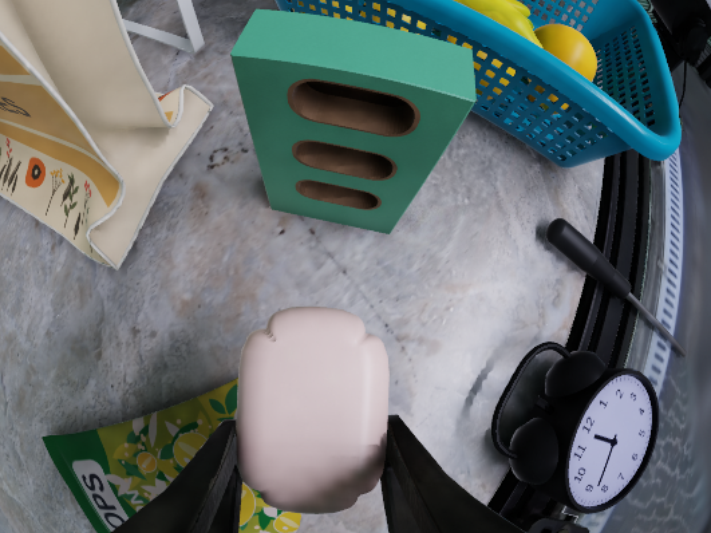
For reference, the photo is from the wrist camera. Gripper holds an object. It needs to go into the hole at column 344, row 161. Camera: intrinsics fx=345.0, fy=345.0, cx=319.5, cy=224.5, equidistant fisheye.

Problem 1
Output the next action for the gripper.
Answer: Tilt the object's tail end 10° left, pivoting on its leading end. Shift the object 1.4 mm left and 29.0 mm to the far side. Then push it straight in.
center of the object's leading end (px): (316, 307)
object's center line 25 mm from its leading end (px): (312, 394)
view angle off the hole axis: 59°
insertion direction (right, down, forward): [0.21, -0.92, 0.33]
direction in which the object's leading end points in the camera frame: [0.04, -0.94, 0.35]
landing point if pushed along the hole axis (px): (355, 121)
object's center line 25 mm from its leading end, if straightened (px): (297, 391)
